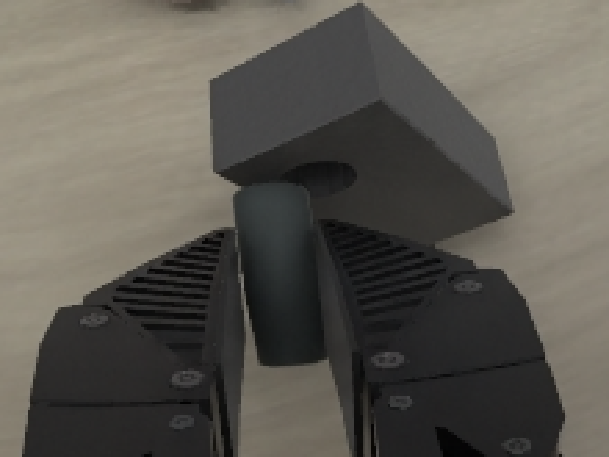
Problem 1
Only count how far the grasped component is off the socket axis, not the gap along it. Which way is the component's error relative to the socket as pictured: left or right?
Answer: Left
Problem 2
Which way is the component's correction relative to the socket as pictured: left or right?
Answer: Right
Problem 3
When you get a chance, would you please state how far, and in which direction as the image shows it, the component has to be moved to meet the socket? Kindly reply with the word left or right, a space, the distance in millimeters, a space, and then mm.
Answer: right 12 mm
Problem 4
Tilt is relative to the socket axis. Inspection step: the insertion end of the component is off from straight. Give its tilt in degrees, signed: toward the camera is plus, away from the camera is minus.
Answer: 11°
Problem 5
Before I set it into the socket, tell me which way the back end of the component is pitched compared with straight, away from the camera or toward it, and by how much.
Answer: Away from the camera by 11°
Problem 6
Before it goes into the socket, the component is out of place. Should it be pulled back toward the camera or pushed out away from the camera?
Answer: Pushed out
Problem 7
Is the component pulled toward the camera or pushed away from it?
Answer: pulled
